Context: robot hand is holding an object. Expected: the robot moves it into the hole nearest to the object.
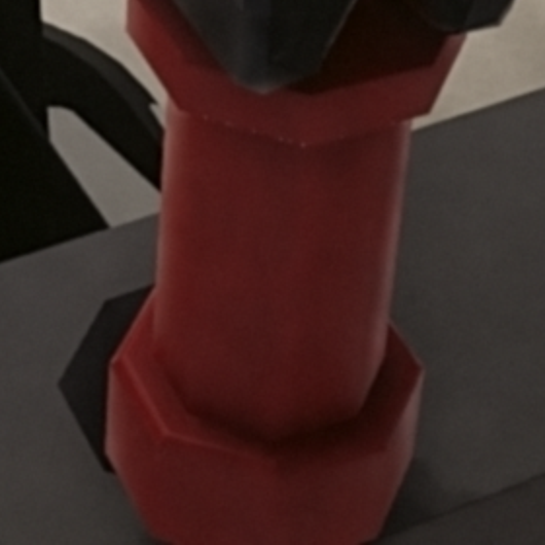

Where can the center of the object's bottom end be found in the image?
(258, 464)
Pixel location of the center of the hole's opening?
(219, 378)
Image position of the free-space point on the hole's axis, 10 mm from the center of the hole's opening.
(216, 277)
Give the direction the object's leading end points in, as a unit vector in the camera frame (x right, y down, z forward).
[-0.07, 0.84, 0.53]
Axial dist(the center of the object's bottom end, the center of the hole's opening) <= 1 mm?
no
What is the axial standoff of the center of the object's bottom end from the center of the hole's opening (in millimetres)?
5
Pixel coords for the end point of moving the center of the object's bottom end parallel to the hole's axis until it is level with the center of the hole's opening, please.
(259, 516)
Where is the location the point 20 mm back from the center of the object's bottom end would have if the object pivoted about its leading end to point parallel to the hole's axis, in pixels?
(256, 245)
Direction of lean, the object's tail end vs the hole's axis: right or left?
right
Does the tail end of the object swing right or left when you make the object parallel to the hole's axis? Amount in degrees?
4° left
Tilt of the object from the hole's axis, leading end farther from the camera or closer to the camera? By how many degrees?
2° closer
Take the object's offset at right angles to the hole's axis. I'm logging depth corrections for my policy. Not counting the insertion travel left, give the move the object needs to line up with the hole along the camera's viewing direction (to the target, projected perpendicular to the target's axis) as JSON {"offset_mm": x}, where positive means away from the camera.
{"offset_mm": 13}
